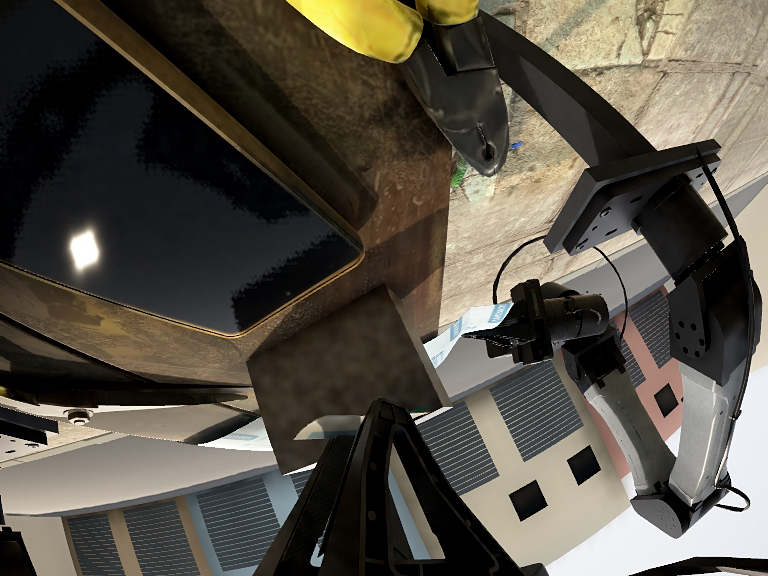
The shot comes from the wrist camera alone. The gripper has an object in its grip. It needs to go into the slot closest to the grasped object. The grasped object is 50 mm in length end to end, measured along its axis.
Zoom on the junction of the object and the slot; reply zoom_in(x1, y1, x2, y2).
zoom_in(280, 310, 500, 530)
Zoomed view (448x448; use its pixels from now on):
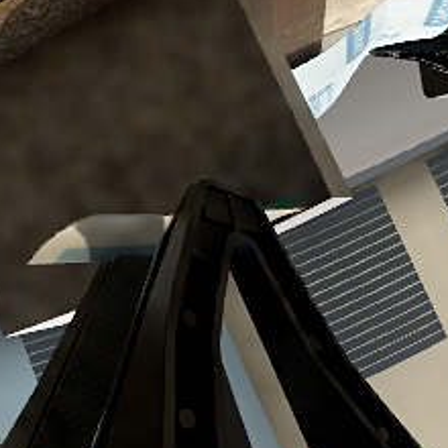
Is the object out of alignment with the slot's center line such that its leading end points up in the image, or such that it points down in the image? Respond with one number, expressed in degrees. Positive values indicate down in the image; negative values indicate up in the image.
-1
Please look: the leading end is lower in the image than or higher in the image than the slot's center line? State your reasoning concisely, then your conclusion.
Leading end at [265, 227], slot at [256, 216]
Gap along the axis ≈ 28.2 mm
Pushed straight in, it lands at [295, 223]
Its miss has a component of 7.5 px down in the image
Scale that way ≈ 4.03 px/mm
Offset = 7.5 / 4.03 = 1.9 mm
=> lower
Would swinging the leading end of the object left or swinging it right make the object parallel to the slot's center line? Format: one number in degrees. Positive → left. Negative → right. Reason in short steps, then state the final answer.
Leading end at [265, 227]
50 mm back along its center line: [58, 237]
If it were straight, that would be at [174, 236]
The difference has a component of 131.8 px left
At about 5.92 px/mm, that's 131.8 / 5.92 = 22.3 mm
Its tail end leans asin(22.3 / 50) = 26° that way, so its leading end points right
=> 26
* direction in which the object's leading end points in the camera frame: [0.71, 0.21, 0.67]
